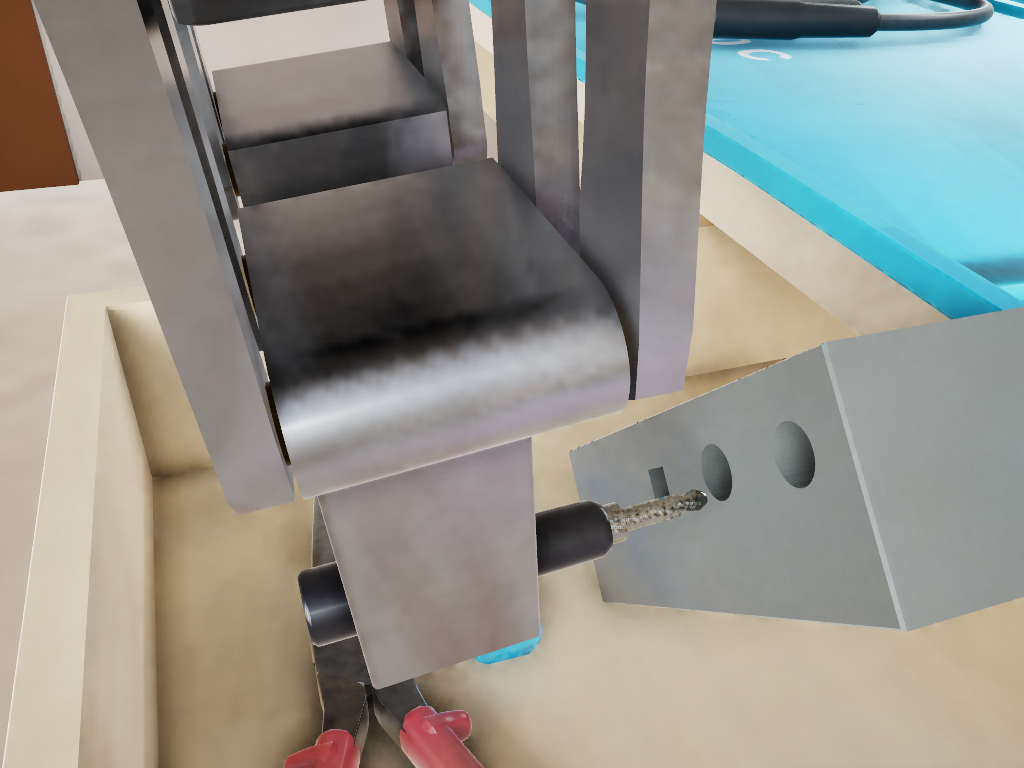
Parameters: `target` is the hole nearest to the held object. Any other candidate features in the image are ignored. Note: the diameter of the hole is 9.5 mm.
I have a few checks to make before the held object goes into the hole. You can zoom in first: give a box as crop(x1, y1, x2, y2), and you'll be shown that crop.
crop(550, 350, 910, 710)
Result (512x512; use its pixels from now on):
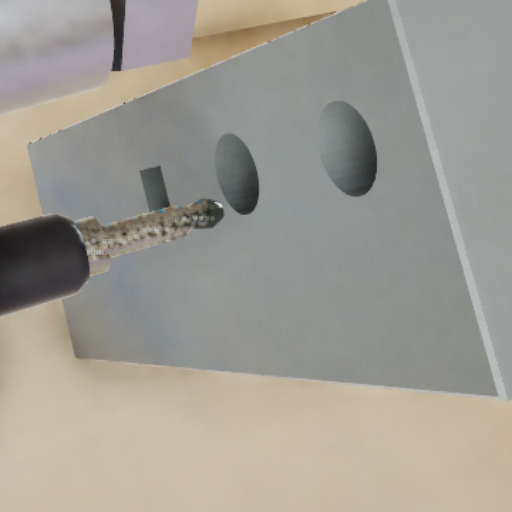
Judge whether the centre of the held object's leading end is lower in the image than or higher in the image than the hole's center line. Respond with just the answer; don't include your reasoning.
Lower
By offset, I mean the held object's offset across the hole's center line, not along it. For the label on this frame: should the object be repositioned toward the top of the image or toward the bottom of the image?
Top
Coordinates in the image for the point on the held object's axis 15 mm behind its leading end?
(94, 245)
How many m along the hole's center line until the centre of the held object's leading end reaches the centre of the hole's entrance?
0.0058 m
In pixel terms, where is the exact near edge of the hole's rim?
(256, 169)
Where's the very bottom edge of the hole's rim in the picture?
(246, 214)
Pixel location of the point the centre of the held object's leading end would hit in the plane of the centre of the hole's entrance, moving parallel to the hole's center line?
(267, 198)
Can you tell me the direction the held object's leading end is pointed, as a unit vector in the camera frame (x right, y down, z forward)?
[0.95, -0.22, 0.23]
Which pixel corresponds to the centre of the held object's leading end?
(221, 209)
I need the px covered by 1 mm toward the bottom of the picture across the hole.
8.8
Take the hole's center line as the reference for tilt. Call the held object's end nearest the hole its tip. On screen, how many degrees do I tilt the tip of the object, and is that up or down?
2.7°, down
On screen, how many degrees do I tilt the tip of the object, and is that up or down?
2.7°, down
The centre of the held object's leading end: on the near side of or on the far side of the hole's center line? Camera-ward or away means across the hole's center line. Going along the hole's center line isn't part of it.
Near side
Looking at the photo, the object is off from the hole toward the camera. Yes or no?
Yes
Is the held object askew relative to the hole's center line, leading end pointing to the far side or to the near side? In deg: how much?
3.4° to the near side
